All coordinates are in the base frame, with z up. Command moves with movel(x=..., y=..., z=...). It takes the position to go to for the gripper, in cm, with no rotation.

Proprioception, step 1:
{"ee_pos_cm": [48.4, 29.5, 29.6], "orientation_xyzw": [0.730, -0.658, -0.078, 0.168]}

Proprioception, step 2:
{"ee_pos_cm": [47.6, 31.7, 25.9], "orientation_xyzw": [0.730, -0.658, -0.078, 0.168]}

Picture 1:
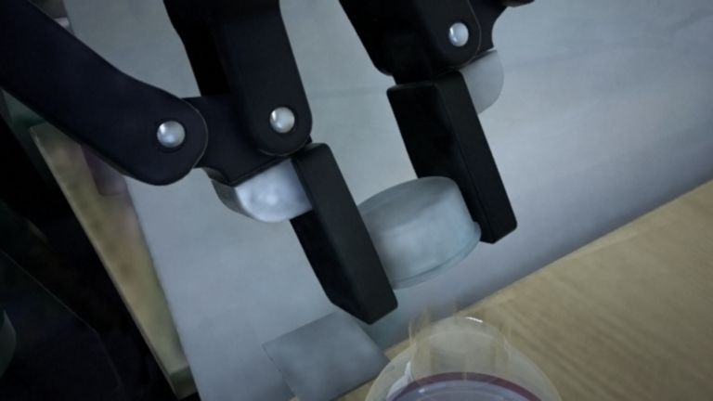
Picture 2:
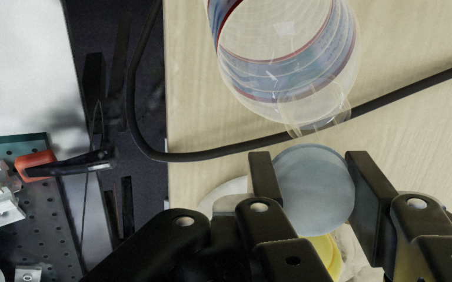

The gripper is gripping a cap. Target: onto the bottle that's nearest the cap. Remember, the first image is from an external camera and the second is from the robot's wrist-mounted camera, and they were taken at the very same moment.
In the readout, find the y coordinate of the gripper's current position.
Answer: 31.7

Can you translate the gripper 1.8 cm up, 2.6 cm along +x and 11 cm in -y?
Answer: movel(x=50.2, y=20.7, z=27.7)

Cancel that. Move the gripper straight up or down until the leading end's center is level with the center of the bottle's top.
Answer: movel(x=47.6, y=31.7, z=22.9)

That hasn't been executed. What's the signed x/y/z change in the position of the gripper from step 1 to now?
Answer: [-0.8, 2.2, -3.7]

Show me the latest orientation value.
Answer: [0.730, -0.658, -0.078, 0.168]
